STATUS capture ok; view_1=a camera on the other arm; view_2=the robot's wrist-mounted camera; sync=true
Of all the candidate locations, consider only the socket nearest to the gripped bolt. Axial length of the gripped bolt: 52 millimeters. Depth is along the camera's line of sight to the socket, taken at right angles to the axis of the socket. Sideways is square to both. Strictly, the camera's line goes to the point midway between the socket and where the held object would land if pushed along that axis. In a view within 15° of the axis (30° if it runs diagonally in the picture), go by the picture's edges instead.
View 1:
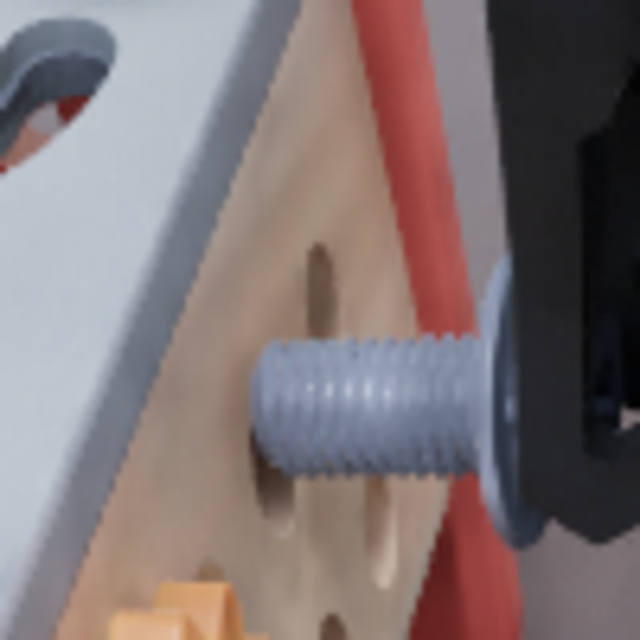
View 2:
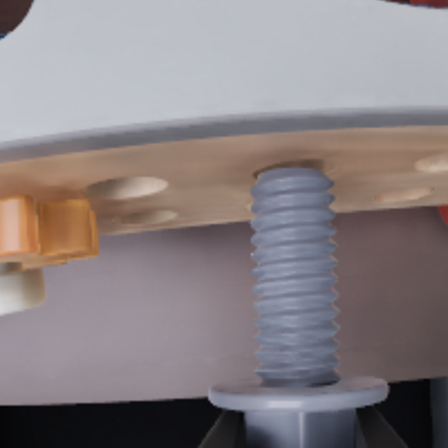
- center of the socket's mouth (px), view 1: (274, 467)
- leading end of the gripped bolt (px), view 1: (270, 406)
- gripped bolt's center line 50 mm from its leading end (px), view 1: (589, 400)
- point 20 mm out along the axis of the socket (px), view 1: (394, 457)
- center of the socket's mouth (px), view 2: (295, 171)
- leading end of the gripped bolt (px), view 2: (294, 175)
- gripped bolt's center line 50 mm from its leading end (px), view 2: (302, 444)
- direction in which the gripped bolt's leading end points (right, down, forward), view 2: [-0.03, -1.00, 0.05]
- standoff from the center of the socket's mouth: 3 mm
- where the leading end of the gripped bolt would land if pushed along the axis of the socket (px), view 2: (292, 158)
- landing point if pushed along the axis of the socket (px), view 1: (250, 408)

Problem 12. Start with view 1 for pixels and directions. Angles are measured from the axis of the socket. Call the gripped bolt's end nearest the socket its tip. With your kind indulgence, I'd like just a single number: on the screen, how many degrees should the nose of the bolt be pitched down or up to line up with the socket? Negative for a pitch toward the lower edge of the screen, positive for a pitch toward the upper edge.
-3°

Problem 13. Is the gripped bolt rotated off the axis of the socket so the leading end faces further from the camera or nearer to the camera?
further

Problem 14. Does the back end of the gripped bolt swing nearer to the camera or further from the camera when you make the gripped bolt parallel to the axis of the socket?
further

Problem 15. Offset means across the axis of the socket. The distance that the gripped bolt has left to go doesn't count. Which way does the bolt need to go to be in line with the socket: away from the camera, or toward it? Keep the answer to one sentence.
It needs to go away from the camera.

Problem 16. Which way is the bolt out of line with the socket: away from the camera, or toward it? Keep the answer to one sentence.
It is out of line toward the camera.

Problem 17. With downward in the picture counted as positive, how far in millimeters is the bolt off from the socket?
-7 mm

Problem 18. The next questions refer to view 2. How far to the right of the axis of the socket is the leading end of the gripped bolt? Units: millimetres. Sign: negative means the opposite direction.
0
